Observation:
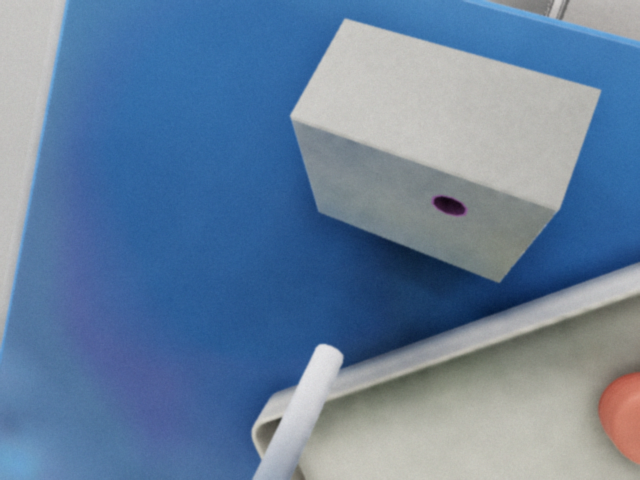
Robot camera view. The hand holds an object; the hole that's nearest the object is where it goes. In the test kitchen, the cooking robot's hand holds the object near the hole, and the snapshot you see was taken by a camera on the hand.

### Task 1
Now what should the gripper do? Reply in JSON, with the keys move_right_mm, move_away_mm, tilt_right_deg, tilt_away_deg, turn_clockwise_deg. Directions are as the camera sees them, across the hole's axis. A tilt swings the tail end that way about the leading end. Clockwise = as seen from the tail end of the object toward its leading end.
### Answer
{"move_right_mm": 10.4, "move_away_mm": 6.4, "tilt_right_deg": -1, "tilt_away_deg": 13, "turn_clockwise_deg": 0}
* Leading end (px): (331, 349)
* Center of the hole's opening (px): (449, 206)
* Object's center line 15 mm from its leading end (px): (299, 421)
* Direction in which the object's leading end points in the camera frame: [0.42, -0.77, 0.48]
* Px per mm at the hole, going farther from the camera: 1.9
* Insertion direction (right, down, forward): [0.43, -0.86, 0.27]
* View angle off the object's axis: 72°
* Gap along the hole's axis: 41.7 mm
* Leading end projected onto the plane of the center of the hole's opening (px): (411, 177)
